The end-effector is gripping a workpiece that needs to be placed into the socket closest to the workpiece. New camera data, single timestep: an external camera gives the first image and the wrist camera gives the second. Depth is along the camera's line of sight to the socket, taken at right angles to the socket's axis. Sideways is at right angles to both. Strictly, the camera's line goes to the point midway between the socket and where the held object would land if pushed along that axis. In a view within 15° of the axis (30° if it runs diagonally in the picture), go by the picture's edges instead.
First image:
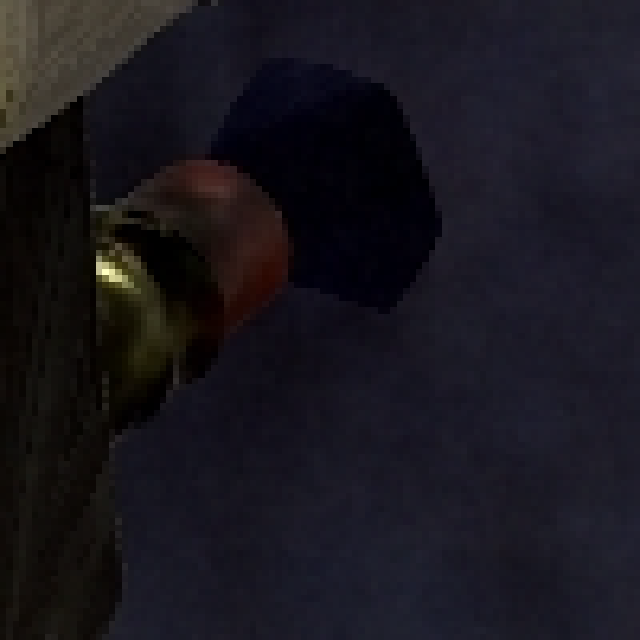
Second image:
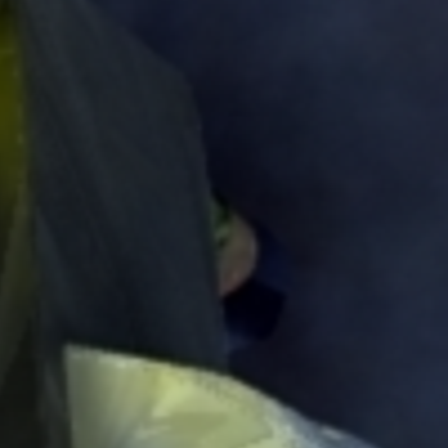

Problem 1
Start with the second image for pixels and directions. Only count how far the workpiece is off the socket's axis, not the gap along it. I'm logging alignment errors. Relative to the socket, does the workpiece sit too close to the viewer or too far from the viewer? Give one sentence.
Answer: It sits too close to the viewer.
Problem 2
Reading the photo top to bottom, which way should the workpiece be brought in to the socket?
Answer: Toward the bottom
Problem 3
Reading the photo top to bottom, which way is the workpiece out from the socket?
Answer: Toward the top
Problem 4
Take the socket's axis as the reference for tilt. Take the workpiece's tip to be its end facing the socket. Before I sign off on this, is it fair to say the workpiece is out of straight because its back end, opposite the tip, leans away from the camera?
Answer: Yes
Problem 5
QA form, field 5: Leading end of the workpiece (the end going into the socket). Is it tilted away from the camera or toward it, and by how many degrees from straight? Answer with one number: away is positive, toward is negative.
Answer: -9.2°
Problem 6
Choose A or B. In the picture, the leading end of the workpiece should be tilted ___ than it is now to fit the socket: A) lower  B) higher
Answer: B
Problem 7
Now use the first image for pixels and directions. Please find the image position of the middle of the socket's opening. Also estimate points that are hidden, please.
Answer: [321, 194]
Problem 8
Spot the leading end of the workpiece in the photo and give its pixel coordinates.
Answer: [228, 226]
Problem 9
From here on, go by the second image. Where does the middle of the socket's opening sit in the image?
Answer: [223, 281]
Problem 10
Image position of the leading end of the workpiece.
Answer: [221, 259]
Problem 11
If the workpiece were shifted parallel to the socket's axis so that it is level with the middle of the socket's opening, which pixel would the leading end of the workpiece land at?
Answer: [240, 268]
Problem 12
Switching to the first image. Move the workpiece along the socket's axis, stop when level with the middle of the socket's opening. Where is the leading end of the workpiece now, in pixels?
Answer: [288, 200]
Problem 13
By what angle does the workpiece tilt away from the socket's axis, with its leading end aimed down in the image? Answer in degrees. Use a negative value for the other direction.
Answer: -10.7
